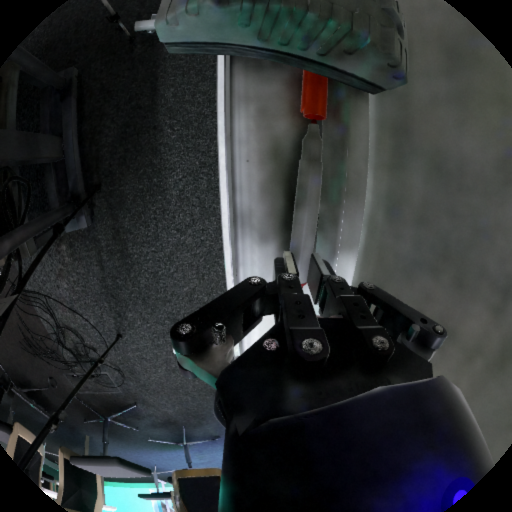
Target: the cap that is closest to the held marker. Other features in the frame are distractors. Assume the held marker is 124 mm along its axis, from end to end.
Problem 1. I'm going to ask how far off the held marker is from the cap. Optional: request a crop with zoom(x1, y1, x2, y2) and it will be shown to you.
zoom(260, 70, 360, 170)
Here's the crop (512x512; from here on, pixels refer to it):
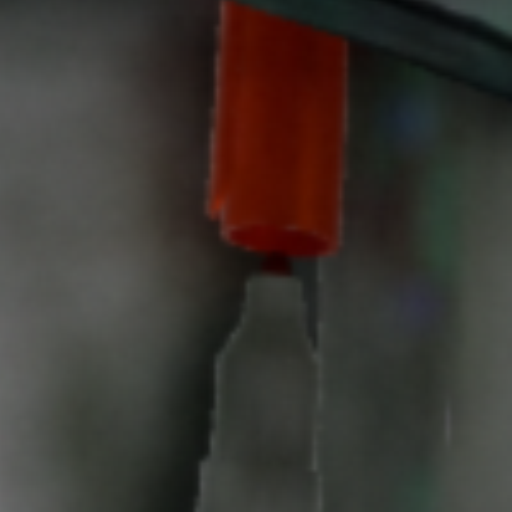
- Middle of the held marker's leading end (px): (277, 252)
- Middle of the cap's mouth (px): (280, 240)
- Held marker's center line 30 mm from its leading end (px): (262, 466)
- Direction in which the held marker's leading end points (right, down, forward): [0.06, -0.93, -0.37]
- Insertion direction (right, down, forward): [0.08, -0.92, -0.38]
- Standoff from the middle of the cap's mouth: 2 mm
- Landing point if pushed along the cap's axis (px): (278, 236)
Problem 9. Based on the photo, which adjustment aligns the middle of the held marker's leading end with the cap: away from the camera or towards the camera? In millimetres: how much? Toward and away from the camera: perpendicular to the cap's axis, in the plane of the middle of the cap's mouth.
Hard to tell from this view: probably between 3 mm towards and 9 mm away. A closer look or another angle would help.
